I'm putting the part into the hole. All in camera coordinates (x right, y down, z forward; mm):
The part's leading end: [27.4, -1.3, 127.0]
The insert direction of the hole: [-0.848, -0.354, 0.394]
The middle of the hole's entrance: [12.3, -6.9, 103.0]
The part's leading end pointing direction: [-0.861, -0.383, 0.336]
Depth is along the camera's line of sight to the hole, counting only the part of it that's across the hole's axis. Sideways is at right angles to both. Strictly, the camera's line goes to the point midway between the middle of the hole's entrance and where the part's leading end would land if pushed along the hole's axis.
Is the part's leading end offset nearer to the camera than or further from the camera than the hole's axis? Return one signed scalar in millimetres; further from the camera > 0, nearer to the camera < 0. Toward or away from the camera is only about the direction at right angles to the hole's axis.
28

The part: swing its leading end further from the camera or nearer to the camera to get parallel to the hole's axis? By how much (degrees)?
further, 3°

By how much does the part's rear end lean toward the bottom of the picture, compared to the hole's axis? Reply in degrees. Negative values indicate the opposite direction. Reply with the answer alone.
2

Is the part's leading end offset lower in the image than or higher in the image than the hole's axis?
lower
